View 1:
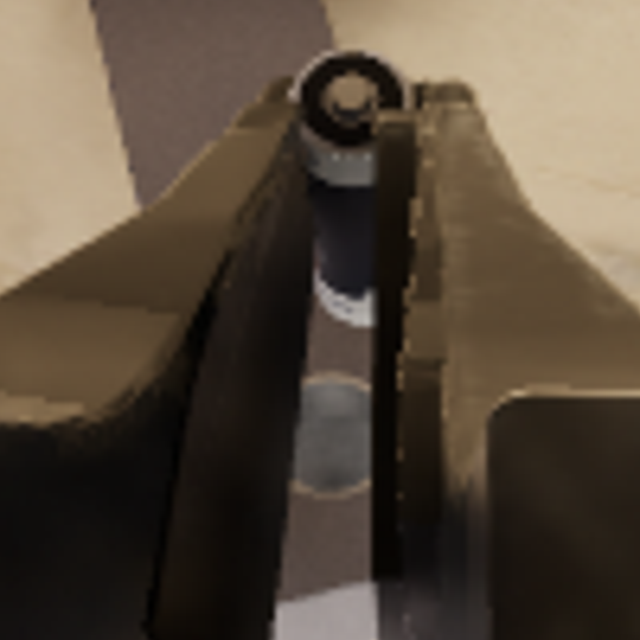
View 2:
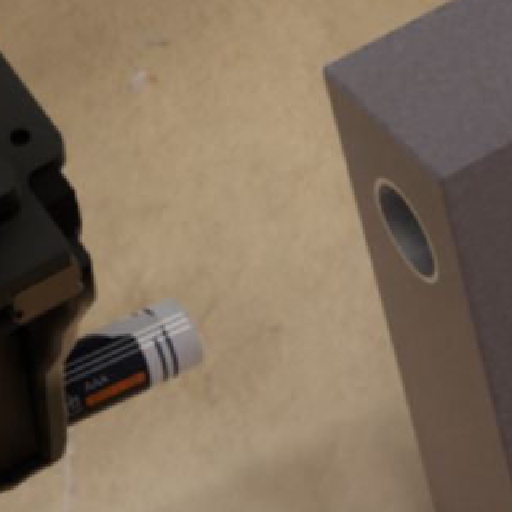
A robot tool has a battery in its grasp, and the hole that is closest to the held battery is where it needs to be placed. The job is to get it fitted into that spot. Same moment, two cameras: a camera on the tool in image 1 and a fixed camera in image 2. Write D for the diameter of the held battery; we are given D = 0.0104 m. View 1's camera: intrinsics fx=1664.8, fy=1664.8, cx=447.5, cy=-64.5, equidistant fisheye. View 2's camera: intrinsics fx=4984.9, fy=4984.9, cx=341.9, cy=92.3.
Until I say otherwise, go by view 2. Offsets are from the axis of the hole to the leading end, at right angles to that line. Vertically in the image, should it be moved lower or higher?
Lower
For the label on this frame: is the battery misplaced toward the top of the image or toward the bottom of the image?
Top
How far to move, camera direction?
7 mm toward the camera.
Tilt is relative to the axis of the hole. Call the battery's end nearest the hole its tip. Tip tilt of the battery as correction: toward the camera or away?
As correction, the tip should be tilted 4° toward the camera.
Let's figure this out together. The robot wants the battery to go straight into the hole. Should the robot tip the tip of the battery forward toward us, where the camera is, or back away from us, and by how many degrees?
Forward toward us, 4 degrees.
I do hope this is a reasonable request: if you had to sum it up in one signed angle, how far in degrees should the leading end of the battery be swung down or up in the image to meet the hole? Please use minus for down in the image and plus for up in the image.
+3°
